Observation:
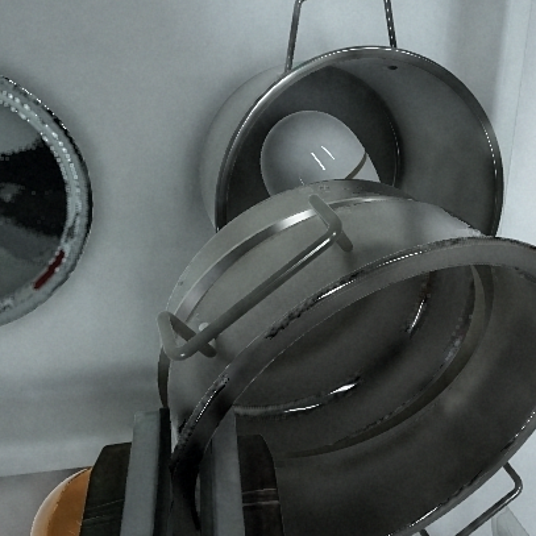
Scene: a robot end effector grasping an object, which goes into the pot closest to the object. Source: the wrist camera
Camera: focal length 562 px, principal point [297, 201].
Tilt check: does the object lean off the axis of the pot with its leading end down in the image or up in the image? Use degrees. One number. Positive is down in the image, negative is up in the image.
-18
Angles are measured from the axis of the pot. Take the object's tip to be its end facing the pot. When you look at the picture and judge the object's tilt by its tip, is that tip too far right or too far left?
The tip is too far left.
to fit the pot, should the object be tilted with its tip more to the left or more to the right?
right
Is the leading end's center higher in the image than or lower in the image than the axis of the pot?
lower
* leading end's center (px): [308, 305]
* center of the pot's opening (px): [371, 206]
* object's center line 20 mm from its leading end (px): [340, 356]
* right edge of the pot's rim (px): [497, 198]
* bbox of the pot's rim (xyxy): [227, 60, 496, 342]
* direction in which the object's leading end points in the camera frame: [-0.39, -0.49, 0.78]
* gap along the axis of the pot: 16.8 mm
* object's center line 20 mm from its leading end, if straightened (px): [332, 337]
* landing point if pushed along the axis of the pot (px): [292, 284]
